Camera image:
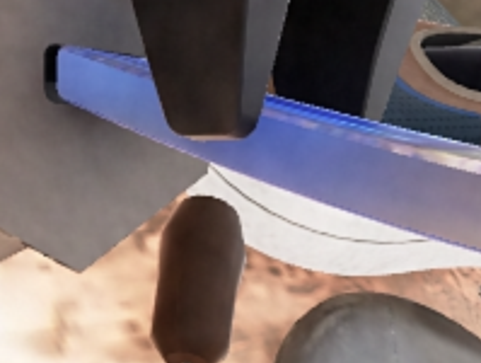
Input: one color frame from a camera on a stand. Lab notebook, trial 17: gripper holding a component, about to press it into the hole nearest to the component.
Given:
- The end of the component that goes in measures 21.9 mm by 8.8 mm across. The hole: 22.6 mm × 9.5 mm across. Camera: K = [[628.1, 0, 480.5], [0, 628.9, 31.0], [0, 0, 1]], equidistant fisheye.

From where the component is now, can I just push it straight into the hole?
No. Roll the component 2 degrees anticlockwise, as seen from its rear end. Then guide it straight in.
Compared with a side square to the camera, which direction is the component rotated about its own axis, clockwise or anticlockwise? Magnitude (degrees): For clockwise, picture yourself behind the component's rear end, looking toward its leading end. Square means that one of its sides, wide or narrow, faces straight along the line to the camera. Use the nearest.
9 degrees anticlockwise
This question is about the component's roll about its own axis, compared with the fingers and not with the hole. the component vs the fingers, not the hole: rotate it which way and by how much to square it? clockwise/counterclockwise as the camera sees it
clockwise, 9°
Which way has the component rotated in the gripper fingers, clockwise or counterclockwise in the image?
Counterclockwise
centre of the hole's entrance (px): [97, 78]
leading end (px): [102, 77]
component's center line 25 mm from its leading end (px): [197, 110]
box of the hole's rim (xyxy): [43, 44, 145, 108]
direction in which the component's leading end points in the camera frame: [-0.92, -0.14, 0.37]
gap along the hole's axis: 1.2 mm
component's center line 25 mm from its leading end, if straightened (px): [194, 108]
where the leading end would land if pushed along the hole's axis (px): [98, 75]
